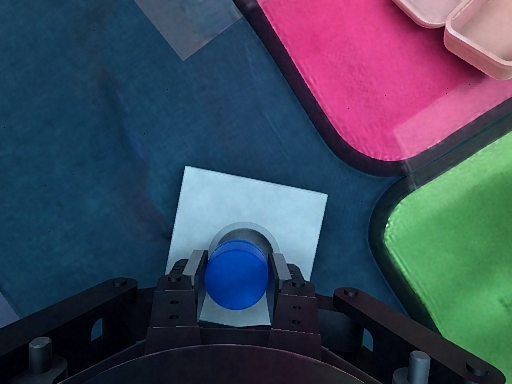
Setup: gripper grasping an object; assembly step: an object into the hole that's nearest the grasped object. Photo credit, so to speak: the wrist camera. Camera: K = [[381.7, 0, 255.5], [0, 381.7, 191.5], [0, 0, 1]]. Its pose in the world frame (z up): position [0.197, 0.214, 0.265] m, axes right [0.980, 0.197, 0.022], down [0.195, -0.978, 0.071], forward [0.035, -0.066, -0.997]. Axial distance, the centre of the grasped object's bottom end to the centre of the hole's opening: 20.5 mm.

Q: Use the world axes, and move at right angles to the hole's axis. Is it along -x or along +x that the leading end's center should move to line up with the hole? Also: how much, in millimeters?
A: +x, 3.0 mm
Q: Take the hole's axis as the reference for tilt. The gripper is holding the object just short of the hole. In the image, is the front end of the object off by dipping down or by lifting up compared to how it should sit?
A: up
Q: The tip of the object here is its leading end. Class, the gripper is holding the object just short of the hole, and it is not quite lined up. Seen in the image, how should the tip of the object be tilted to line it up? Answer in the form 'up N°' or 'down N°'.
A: down 5°
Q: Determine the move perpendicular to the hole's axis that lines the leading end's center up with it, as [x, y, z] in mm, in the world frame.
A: [3.0, 0.7, 0.0]
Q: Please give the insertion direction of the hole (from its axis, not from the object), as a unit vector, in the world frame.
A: [0.00, 0.00, -1.00]
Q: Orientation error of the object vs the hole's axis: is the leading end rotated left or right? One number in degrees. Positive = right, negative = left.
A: 0
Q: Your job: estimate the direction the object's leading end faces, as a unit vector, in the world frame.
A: [-0.02, 0.08, -1.00]
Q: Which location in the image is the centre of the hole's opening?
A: (244, 257)
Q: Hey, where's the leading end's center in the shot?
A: (237, 268)
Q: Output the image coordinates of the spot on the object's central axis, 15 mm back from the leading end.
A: (236, 279)
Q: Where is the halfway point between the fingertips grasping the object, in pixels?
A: (237, 275)
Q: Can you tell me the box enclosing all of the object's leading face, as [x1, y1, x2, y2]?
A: [207, 238, 267, 296]
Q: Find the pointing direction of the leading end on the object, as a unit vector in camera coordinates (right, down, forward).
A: [-0.03, -0.15, 0.99]
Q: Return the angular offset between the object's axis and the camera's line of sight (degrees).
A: 20°
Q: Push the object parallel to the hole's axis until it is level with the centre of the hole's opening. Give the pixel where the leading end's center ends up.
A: (238, 258)
